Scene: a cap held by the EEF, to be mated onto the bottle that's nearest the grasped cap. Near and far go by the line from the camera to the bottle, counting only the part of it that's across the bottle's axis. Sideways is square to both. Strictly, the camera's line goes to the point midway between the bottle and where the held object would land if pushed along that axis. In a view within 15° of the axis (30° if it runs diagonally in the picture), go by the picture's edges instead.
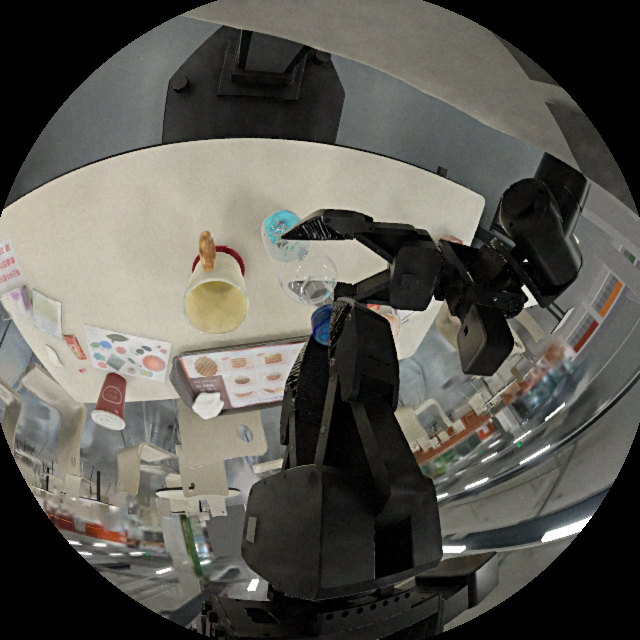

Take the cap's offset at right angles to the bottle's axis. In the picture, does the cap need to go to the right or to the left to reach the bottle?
It needs to go to the right.

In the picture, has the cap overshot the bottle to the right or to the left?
It has overshot to the left.

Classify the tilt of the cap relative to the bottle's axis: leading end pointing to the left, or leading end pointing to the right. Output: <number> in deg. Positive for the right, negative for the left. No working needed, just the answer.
+12

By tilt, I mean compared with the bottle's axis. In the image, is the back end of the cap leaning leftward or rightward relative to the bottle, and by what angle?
Leftward, 12°

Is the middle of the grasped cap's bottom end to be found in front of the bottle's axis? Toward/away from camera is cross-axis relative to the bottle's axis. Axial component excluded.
yes
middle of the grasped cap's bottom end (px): (329, 318)
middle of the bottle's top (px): (321, 298)
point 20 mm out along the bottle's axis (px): (329, 312)
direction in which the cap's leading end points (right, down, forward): [-0.11, -0.70, 0.71]
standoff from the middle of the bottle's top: 29.1 mm
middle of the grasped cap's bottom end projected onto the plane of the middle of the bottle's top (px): (318, 297)
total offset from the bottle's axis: 3.9 mm
